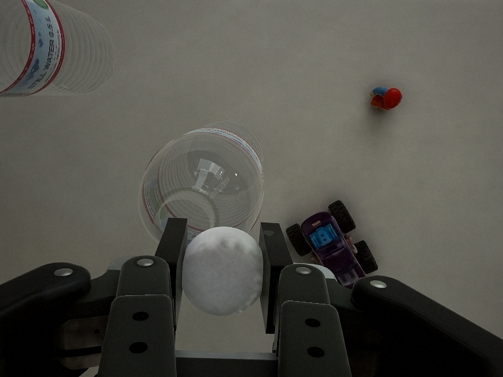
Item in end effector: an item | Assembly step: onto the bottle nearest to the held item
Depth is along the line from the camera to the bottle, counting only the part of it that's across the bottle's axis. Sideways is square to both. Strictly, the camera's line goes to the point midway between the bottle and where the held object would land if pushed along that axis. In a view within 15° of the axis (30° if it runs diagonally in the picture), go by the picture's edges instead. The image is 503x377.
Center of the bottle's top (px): (182, 226)
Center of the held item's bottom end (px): (223, 265)
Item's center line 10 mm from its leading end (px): (223, 277)
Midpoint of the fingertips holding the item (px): (224, 248)
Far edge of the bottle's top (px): (172, 252)
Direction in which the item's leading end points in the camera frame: [-0.06, -0.22, 0.97]
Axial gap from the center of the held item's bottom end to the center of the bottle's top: 21.7 mm
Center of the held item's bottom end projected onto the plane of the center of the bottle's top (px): (228, 243)
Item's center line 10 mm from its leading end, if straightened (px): (220, 277)
